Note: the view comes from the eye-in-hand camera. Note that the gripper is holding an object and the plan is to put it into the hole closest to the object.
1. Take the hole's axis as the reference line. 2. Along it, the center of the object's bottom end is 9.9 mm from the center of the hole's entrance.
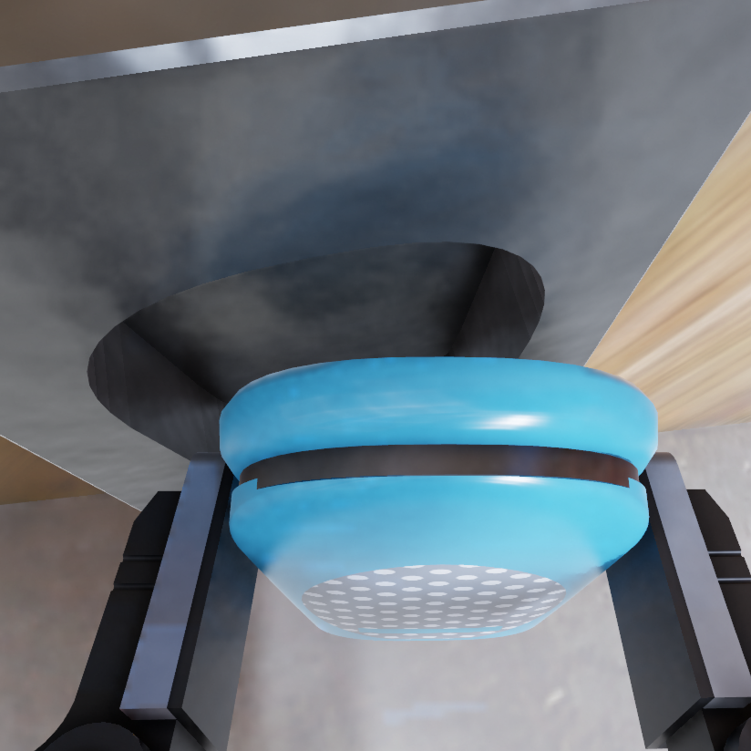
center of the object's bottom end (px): (433, 446)
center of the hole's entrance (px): (342, 397)
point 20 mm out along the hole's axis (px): (371, 521)
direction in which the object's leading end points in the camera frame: [-0.01, -0.95, 0.32]
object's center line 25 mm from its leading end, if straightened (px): (476, 603)
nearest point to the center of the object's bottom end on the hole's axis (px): (356, 456)
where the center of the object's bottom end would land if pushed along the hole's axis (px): (418, 390)
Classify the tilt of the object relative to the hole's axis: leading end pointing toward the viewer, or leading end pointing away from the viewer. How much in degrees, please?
0 degrees
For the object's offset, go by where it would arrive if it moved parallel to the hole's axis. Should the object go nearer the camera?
Yes
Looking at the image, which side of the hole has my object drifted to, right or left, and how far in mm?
Right, 12.0 mm
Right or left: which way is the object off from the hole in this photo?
It's off to the right.
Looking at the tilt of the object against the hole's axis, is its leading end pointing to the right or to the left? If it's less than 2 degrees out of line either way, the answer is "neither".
right
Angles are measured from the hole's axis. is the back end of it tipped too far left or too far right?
left
